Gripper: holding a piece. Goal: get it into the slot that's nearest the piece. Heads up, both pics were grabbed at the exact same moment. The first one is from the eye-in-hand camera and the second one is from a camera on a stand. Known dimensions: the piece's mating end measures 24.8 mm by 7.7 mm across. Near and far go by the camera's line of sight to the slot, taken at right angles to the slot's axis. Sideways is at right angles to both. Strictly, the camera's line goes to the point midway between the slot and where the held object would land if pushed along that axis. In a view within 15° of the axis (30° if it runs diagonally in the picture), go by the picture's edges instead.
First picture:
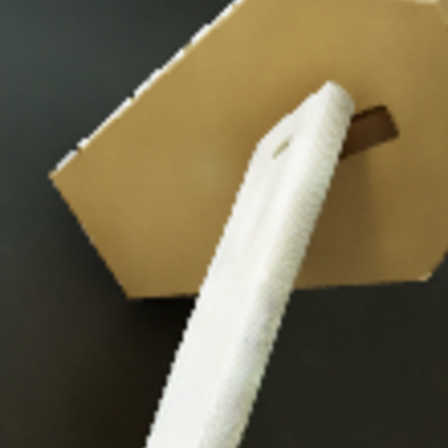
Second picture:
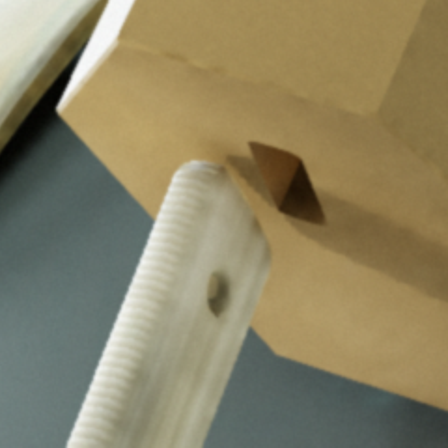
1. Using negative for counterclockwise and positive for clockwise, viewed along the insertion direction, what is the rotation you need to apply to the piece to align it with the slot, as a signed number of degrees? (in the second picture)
+13°

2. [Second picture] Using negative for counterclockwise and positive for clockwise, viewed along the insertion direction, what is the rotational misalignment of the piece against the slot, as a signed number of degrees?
-13°

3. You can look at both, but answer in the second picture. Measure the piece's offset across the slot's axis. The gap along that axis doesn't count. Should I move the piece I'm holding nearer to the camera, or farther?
I should move it nearer.

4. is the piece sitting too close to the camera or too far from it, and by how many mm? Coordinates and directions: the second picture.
too far from the camera, 6.4 mm

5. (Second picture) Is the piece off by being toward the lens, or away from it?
Away from the lens, 6.4 mm.

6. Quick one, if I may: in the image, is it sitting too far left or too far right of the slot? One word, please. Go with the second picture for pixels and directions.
left

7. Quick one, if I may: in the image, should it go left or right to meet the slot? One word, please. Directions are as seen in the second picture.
right

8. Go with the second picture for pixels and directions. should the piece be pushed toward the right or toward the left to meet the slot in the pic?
toward the right

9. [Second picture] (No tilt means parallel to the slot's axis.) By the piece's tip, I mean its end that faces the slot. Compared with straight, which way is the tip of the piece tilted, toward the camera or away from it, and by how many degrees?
Away from the camera, 13°

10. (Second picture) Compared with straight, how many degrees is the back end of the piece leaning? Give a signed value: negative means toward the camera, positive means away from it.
-13°

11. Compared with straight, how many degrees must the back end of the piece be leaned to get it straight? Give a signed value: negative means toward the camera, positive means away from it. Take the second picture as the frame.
+13°
